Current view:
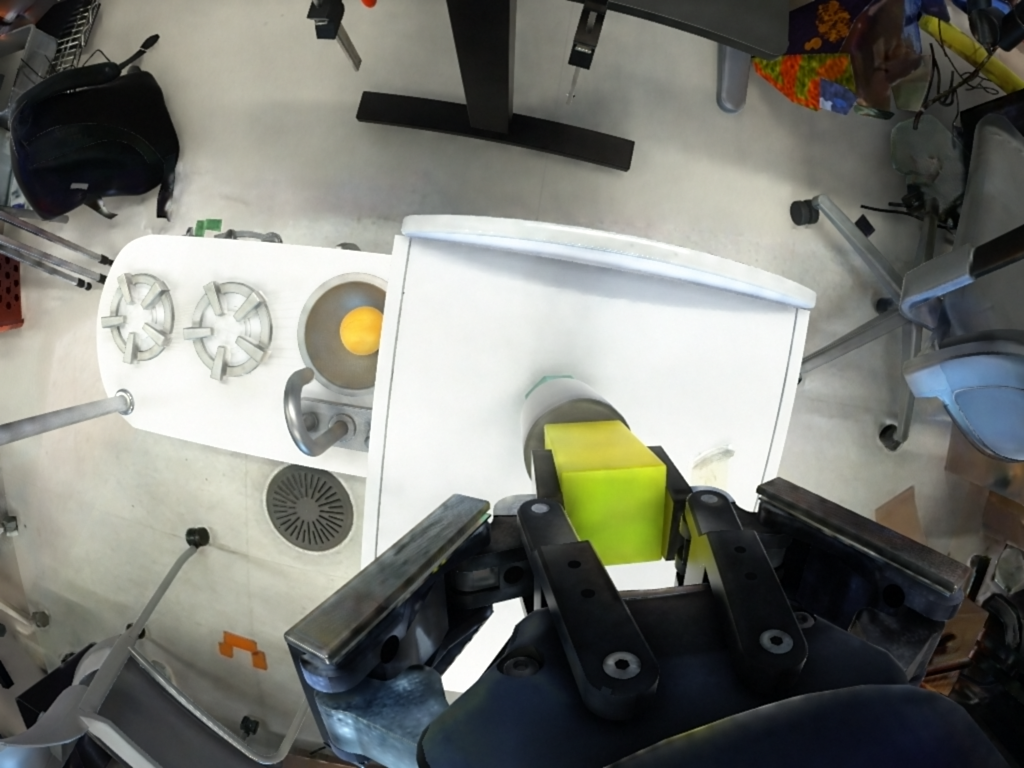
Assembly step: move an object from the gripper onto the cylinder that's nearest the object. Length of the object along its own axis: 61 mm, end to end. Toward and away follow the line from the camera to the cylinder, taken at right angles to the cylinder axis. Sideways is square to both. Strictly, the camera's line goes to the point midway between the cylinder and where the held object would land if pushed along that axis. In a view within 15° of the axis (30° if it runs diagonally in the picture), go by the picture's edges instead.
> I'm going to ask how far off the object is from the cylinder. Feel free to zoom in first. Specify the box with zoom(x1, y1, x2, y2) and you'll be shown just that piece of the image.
zoom(460, 330, 690, 560)
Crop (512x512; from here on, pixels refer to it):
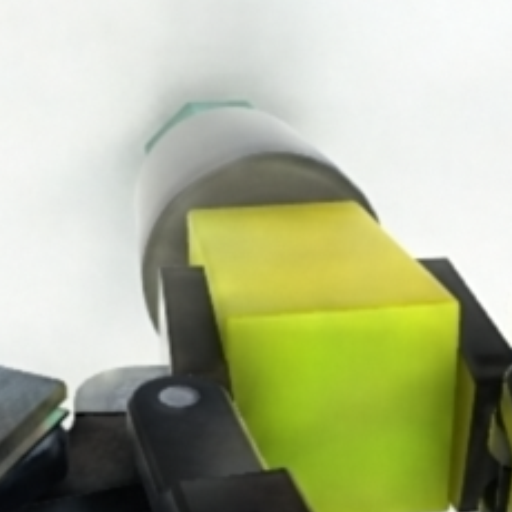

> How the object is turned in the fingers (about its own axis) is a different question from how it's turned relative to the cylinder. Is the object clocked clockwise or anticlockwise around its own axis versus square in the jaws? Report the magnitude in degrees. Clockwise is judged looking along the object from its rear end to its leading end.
1° anticlockwise

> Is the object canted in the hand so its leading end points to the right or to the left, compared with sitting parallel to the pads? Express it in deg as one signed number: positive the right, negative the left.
0

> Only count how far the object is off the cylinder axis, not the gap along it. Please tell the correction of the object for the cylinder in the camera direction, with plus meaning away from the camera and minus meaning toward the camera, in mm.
-2.0 mm

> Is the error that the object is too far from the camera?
Yes

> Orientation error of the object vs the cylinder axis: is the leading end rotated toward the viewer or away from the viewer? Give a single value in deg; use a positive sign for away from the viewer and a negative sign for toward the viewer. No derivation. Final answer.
0
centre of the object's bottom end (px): (274, 288)
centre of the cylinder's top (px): (269, 278)
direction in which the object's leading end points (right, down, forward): [-0.02, -0.14, 0.99]
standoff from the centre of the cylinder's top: 0.3 mm
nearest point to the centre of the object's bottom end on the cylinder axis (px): (269, 278)
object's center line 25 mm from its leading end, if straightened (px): (297, 334)
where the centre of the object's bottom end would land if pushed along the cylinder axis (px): (274, 287)
